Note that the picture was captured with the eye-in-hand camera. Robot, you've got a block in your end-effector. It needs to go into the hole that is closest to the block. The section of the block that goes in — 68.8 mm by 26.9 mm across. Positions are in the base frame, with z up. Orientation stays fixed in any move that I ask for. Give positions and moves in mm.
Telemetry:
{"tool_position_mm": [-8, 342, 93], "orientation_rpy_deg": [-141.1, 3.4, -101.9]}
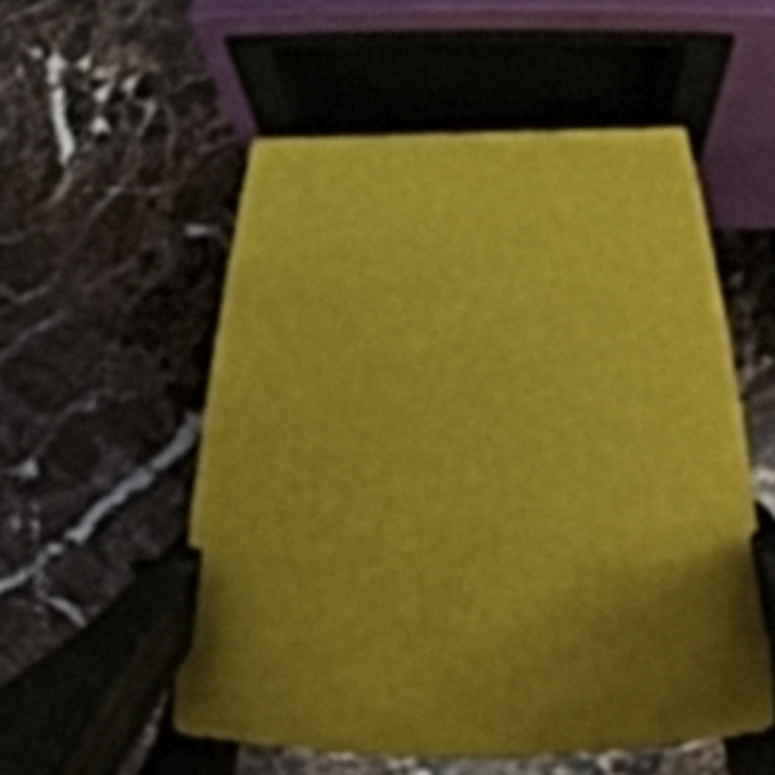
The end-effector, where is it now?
[-8, 342, 93]
